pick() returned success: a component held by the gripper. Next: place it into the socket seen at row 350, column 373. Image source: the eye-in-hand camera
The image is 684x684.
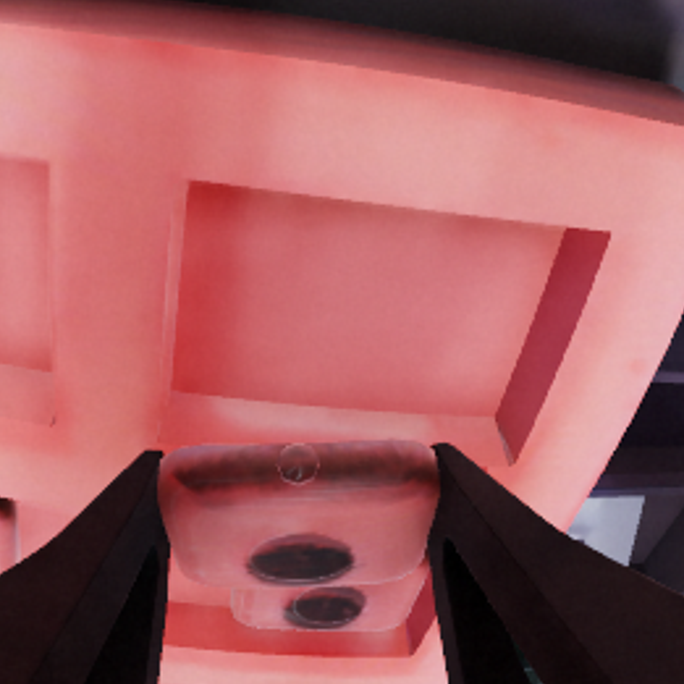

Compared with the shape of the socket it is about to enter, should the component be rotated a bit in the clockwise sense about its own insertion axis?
Yes
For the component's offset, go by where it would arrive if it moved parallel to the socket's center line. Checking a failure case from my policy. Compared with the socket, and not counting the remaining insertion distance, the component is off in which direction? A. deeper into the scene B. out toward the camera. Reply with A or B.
A
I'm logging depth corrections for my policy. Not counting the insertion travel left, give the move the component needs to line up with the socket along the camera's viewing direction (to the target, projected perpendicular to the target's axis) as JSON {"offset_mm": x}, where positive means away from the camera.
{"offset_mm": -23.4}
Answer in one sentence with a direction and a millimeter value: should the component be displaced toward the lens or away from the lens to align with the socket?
It should be displaced 23.4 mm toward the lens.
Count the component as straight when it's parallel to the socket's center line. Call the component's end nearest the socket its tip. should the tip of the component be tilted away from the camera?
yes
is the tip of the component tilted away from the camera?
no
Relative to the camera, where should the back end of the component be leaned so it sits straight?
Toward the camera
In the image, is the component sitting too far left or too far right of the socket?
Left
